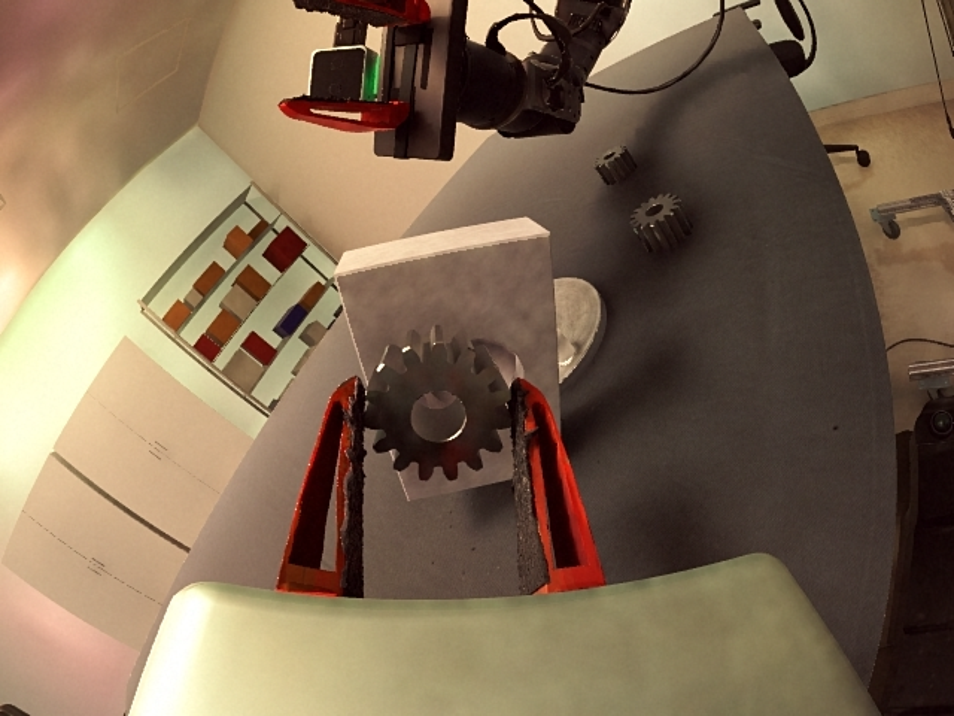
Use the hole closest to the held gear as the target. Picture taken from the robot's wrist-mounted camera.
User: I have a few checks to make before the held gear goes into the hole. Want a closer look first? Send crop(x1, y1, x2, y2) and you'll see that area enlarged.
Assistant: crop(240, 140, 600, 500)
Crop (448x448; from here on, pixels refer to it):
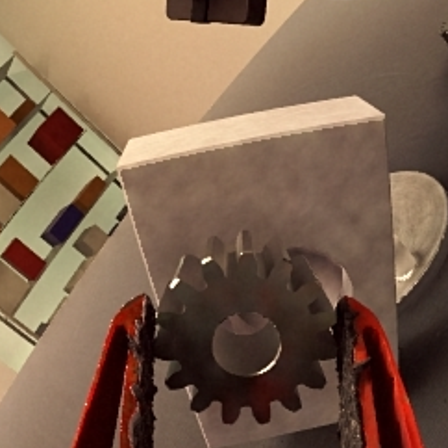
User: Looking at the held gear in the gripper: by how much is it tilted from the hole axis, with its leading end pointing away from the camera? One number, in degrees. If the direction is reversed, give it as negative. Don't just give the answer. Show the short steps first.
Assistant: Leading end at [243, 308]
20 mm back along its center line: [245, 336]
If it were straight, that would be at [251, 354]
The difference has a component of 17.2 px nearer to the camera
At about 3.43 px/mm, that's 17.2 / 3.43 = 5.0 mm
Its tail end leans asin(5.0 / 20) = 14° that way, so its leading end points further from the camera
Answer: 14
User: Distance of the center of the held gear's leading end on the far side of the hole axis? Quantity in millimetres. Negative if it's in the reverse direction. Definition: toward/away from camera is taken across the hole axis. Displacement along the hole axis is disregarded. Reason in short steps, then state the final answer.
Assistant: Leading end at [243, 308], hole at [291, 304]
Gap along the axis ≈ 38.2 mm
Pushed straight in, it lands at [234, 245]
Its miss has a component of 71.4 px nearer to the camera
Scale that way ≈ 2.53 px/mm
Offset = 71.4 / 2.53 = 28.2 mm
Answer: -28.2
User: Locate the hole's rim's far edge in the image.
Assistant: [301, 353]
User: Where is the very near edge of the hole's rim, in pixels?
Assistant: [279, 249]
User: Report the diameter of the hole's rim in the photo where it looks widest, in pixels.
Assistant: 127
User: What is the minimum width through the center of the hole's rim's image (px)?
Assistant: 105
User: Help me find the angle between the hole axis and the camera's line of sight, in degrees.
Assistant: 34
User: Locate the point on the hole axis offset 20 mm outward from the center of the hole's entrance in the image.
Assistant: [301, 337]
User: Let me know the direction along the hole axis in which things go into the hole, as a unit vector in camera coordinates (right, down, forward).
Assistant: [-0.17, -0.48, 0.86]
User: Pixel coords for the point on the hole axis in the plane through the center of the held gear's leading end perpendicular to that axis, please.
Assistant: [312, 373]
